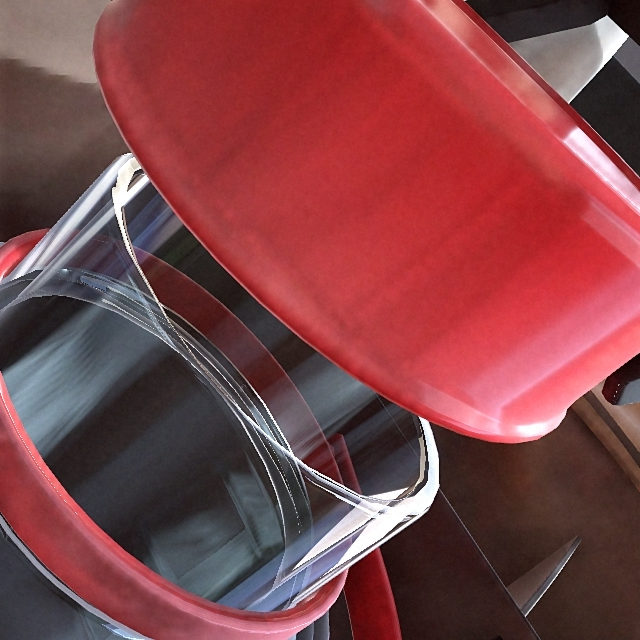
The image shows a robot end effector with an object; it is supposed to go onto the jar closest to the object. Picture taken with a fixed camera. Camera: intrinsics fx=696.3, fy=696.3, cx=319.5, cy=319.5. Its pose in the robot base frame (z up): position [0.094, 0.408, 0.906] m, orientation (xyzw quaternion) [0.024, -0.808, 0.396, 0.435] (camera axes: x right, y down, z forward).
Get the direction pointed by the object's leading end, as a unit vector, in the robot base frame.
[-0.17, -0.06, -0.98]
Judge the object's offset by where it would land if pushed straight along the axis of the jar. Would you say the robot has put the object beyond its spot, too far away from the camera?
No
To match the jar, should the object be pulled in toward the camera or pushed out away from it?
Pushed out
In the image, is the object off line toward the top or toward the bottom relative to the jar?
Toward the top
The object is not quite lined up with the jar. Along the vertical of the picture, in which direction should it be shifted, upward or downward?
Downward
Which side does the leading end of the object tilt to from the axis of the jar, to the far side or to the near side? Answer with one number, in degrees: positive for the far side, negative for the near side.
+9
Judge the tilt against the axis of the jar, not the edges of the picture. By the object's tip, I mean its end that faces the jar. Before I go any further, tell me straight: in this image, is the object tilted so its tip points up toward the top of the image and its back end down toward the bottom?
No
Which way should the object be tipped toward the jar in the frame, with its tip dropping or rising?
rising
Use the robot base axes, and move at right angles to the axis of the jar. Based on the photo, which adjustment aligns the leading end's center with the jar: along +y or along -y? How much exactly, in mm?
-y, 1.0 mm
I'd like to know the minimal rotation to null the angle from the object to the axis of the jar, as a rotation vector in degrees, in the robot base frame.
[3, -10, 0]
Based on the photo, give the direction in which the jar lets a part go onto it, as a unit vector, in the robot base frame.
[0.00, 0.00, -1.00]
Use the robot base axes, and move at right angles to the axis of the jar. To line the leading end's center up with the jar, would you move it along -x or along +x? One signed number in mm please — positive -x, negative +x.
+13.2
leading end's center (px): (356, 203)
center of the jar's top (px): (295, 316)
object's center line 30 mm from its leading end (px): (468, 81)
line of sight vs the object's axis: 72 deg
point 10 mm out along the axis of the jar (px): (328, 288)
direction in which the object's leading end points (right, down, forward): [-0.62, 0.63, 0.46]
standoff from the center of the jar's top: 28.2 mm
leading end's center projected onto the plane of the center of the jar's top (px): (255, 295)
